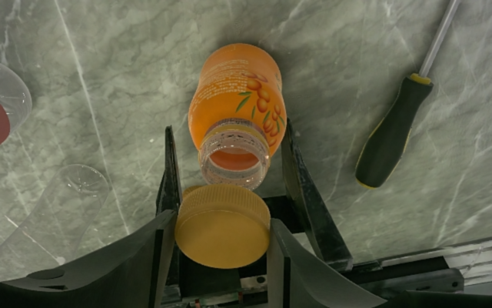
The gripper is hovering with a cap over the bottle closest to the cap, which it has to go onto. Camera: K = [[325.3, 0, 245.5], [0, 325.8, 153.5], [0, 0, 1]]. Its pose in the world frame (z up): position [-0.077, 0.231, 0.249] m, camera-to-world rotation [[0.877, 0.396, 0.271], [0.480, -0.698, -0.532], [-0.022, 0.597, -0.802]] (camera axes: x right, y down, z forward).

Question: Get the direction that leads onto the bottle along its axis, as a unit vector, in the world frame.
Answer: [0.00, 0.00, -1.00]
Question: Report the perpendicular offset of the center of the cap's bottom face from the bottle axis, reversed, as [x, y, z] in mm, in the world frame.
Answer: [2.8, -0.9, 0.0]
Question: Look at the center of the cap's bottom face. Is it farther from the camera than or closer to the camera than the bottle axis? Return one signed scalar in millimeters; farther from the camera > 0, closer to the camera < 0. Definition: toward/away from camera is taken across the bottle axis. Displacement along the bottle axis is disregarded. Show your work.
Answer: Leading end at (224, 217), bottle at (233, 171)
Gap along the axis ≈ 34.5 mm
Pushed straight on, it lands at (229, 168)
Its miss has a component of 2.8 px closer to the camera
Scale that way ≈ 1.46 px/mm
Offset = 2.8 / 1.46 = 1.9 mm
=> -1.9
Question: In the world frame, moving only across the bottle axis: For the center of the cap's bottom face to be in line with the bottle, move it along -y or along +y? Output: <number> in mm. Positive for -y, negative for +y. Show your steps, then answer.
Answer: Move right ≈ 2.2 mm, along [0.92, 0.39, 0.00]
Move farther from the camera ≈ 1.9 mm, along [0.39, -0.92, 0.00]
y: 2.2 × 0.39 + 1.9 × -0.92 = -0.9 mm
=> +0.9
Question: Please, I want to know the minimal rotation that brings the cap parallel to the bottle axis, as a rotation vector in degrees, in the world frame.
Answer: [0, 1, 0]
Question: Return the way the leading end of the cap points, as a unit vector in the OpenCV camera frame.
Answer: [0.04, -0.59, 0.81]
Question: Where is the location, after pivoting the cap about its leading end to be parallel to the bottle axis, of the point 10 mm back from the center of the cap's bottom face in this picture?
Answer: (222, 235)
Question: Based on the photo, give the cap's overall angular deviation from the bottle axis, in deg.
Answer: 1 degree
